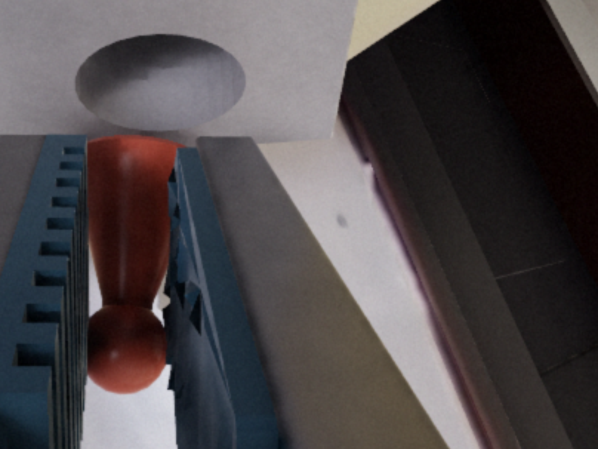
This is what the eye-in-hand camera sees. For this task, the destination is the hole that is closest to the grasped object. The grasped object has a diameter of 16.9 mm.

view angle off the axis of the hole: 56°
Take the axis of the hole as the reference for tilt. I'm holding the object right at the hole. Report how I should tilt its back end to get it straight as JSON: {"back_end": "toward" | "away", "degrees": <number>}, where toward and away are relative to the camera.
{"back_end": "toward", "degrees": 5}
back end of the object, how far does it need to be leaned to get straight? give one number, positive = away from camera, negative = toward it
-5°
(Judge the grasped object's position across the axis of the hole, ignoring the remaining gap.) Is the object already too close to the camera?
No
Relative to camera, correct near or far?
Near
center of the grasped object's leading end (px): (138, 163)
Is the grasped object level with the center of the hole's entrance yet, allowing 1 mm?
no
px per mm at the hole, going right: 9.1
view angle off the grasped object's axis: 68°
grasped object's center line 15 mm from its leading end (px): (128, 288)
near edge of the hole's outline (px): (160, 33)
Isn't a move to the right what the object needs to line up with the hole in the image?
Yes
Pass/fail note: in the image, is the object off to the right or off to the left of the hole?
Off to the left
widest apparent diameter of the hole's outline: 171 px
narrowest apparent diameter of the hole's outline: 96 px
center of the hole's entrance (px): (159, 87)
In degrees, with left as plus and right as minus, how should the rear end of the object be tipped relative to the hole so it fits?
-4°
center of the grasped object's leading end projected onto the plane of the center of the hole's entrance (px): (138, 130)
